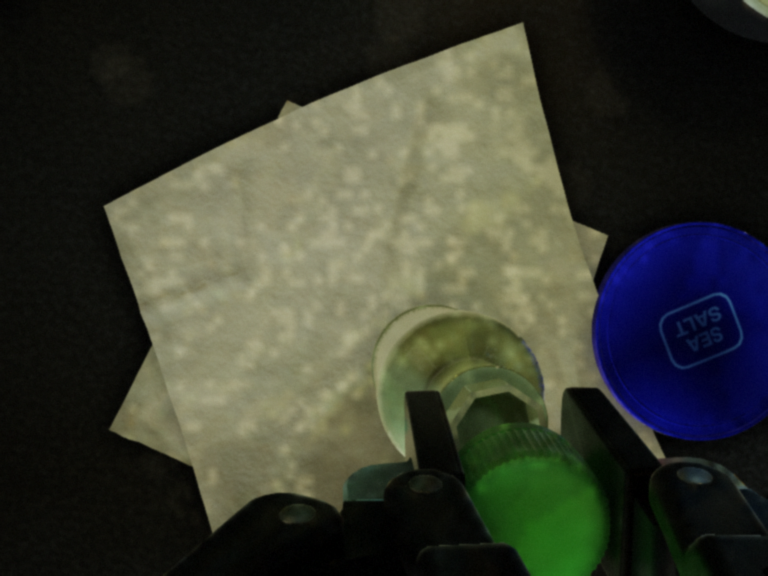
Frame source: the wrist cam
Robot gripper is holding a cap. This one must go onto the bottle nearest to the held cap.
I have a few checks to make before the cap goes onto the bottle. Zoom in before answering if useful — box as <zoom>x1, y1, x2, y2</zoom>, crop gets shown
<zoom>350, 296, 630, 576</zoom>
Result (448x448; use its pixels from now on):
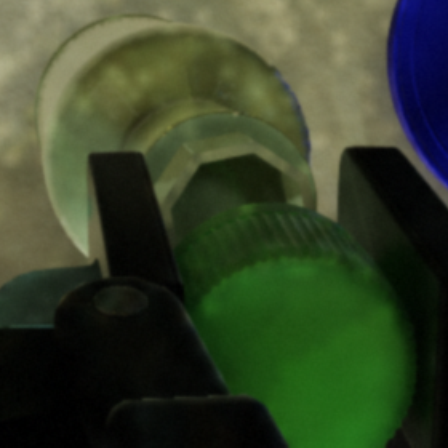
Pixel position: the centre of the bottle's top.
(239, 223)
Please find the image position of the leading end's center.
(265, 314)
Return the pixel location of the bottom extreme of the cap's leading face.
(262, 424)
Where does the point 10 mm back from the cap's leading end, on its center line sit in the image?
(284, 351)
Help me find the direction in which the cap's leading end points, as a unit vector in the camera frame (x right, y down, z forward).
[-0.04, -0.15, 0.99]
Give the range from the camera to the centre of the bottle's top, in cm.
18.4 cm
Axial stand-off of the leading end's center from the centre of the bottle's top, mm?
Unclear from nearly end-on: probably 8 to 28 mm. A side view would help.
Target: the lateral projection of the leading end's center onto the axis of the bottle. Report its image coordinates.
(278, 260)
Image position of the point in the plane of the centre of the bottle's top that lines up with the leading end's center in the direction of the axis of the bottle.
(229, 270)
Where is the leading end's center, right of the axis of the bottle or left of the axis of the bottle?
left
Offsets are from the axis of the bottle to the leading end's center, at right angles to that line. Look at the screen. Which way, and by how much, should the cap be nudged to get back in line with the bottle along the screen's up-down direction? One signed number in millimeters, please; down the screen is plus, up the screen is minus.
-6.1 mm
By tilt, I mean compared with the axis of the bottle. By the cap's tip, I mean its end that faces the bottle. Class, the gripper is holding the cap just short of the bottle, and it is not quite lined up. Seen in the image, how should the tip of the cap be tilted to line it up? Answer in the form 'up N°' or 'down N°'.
down 9°
